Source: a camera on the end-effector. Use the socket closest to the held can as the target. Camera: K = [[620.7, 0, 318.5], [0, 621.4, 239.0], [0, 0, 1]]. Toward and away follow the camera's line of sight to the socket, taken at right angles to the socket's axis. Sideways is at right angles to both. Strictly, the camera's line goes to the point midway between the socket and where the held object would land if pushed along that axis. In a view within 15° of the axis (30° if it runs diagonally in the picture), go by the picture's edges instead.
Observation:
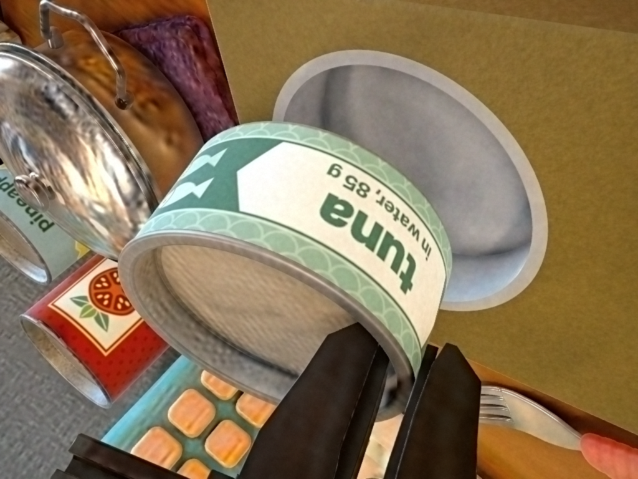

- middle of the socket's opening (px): (394, 195)
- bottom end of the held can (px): (317, 228)
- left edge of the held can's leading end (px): (197, 154)
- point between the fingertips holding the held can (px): (407, 358)
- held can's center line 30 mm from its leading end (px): (262, 335)
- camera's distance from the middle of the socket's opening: 15.1 cm
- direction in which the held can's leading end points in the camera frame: [0.38, -0.74, 0.56]
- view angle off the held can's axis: 55.4 deg
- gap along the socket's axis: 0.0185 m
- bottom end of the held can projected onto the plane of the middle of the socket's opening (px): (360, 183)
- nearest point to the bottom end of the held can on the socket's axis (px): (352, 243)
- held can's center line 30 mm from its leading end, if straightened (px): (233, 316)
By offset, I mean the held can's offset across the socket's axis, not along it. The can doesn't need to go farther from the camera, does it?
No, it doesn't.
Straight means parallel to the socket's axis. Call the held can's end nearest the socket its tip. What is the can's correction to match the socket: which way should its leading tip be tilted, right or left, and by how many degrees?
Right, 13.4 degrees
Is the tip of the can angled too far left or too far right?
Too far left
